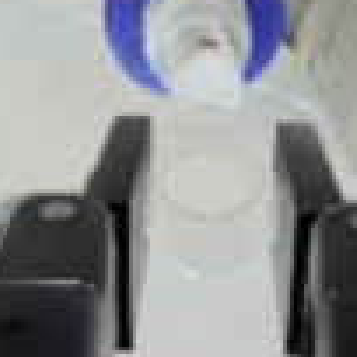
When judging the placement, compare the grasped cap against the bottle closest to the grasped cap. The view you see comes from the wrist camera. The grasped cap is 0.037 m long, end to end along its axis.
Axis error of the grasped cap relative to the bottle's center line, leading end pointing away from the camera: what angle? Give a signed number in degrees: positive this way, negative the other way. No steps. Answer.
+15

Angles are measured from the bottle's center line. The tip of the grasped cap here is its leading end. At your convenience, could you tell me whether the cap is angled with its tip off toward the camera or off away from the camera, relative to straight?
Away

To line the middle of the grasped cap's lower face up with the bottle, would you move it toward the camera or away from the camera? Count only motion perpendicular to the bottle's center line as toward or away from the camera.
Toward
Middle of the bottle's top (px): (206, 88)
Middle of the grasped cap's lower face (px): (209, 162)
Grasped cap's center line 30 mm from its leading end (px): (211, 202)
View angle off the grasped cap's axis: 12°
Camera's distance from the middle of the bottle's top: 16.9 cm
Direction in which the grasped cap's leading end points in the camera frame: [-0.07, -0.22, 0.97]
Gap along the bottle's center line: 20 mm
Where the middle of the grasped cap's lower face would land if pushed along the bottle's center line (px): (204, 121)
